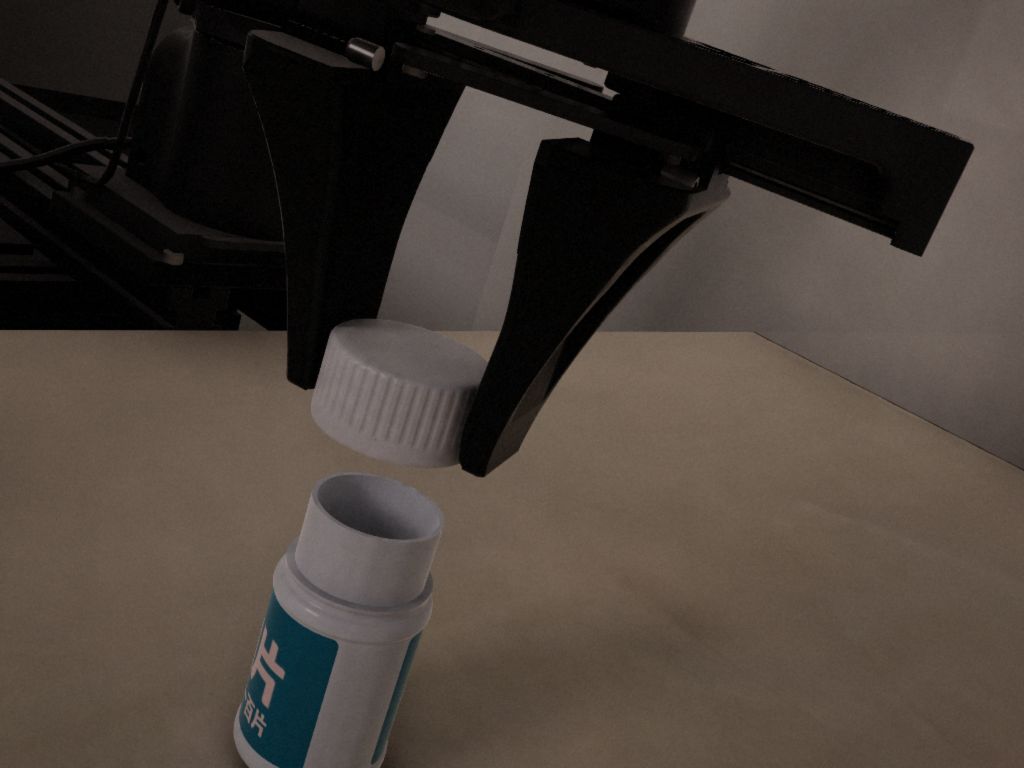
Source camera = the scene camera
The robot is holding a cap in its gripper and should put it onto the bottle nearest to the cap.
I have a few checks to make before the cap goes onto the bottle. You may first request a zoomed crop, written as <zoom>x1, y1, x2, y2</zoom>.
<zoom>220, 310, 530, 620</zoom>
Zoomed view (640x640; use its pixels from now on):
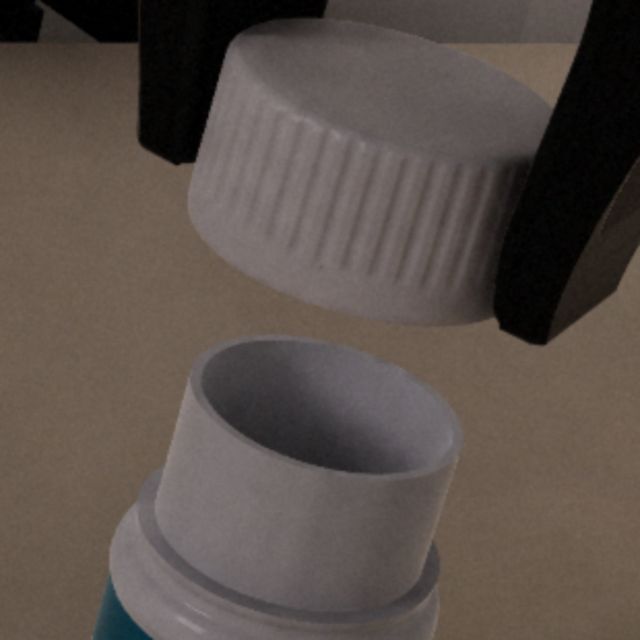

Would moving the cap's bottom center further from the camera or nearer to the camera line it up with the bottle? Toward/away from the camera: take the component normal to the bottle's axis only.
further

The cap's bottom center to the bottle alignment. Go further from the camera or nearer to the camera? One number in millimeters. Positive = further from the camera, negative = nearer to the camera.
7.5

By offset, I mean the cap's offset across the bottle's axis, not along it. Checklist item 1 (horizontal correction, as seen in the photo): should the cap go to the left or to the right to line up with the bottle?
Right

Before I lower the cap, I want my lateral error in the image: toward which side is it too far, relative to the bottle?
The left.

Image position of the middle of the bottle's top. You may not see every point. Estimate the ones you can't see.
[328, 403]

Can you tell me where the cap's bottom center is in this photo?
[356, 242]

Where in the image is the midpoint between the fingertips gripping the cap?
[375, 214]

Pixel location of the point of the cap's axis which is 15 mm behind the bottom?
[395, 111]

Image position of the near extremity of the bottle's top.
[309, 470]

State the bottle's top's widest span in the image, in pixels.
282 px

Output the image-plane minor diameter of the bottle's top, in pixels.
129 px

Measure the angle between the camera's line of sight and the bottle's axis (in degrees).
63°

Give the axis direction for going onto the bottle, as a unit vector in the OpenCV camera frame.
[-0.30, 0.90, 0.32]

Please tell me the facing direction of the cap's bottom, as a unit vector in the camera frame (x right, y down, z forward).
[-0.30, 0.90, 0.33]

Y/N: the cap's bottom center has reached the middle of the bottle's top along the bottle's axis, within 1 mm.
no

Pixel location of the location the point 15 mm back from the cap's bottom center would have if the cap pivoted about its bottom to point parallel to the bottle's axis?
[395, 111]

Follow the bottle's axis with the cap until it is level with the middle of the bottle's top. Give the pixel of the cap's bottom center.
[301, 429]
